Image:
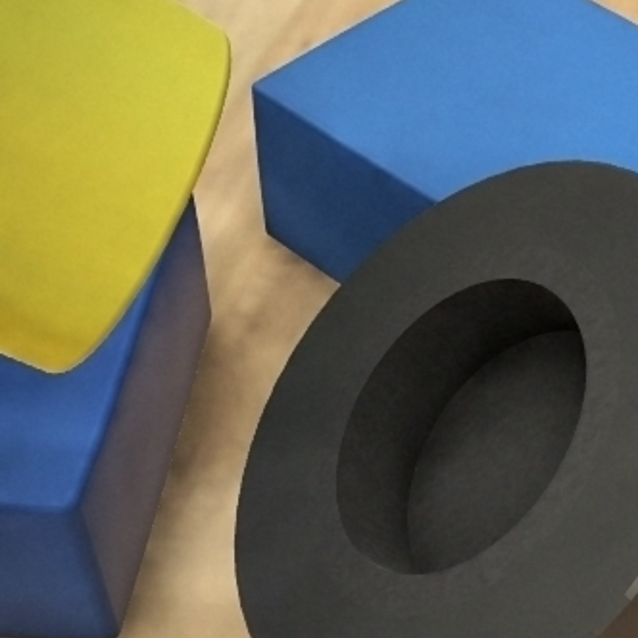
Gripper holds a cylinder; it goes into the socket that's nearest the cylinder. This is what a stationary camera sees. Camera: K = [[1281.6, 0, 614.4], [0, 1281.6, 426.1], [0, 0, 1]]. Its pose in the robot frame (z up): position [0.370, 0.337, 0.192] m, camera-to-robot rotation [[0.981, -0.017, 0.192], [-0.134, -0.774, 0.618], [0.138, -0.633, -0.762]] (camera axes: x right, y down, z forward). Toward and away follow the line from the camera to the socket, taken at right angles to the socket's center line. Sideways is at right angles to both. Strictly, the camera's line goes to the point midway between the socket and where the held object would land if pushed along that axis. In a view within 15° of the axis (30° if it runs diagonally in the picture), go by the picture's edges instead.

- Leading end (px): (138, 200)
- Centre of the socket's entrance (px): (454, 420)
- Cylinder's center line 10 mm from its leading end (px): (40, 152)
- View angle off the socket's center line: 48.9 deg
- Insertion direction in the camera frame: [0.54, 0.42, 0.73]
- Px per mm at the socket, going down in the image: 8.1
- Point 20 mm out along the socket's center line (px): (342, 344)
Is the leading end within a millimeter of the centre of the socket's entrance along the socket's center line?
No
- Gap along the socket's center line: 4.52 cm
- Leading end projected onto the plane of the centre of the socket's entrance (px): (424, 395)
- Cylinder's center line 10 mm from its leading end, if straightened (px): (53, 143)
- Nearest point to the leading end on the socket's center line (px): (163, 224)
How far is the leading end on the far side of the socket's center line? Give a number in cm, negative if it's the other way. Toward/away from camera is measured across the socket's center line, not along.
0.74
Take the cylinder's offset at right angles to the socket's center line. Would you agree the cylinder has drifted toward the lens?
No
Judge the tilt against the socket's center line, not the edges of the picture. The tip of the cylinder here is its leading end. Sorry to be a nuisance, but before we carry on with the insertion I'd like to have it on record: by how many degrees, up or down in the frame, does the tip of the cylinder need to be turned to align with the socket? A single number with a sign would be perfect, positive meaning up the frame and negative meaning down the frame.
-8.2°
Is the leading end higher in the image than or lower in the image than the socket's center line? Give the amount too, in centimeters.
Higher, 0.05 cm
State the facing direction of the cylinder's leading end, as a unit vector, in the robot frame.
[0.82, -0.03, -0.57]
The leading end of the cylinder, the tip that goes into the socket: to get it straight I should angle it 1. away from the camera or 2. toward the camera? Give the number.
1
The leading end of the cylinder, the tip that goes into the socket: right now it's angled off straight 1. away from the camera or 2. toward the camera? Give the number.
2
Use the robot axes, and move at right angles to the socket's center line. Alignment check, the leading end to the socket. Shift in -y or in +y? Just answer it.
-y
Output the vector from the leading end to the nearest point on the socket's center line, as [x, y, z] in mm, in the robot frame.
[3.3, -6.2, 2.5]
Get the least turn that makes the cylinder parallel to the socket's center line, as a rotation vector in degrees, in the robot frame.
[3, 14, 4]
